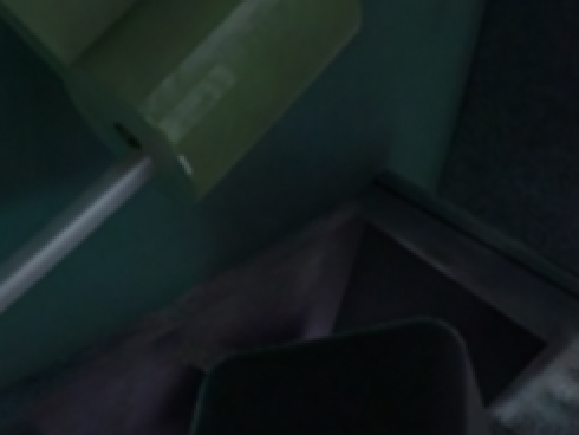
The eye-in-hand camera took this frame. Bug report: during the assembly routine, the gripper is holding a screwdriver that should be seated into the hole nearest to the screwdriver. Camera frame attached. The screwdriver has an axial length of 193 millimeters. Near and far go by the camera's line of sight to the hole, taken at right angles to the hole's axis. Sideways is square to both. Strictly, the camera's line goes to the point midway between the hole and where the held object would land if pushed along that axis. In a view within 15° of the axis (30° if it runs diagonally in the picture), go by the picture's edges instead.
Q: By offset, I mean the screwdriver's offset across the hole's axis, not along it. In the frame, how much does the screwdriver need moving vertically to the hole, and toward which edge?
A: 5 mm, toward the top edge
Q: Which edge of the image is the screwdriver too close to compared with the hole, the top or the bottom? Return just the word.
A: bottom
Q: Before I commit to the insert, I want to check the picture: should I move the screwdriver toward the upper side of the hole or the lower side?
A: Move it toward the upper side in the picture.
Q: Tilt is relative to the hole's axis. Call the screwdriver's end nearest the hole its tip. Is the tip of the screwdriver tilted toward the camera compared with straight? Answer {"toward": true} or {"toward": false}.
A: {"toward": false}
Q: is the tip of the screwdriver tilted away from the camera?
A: yes
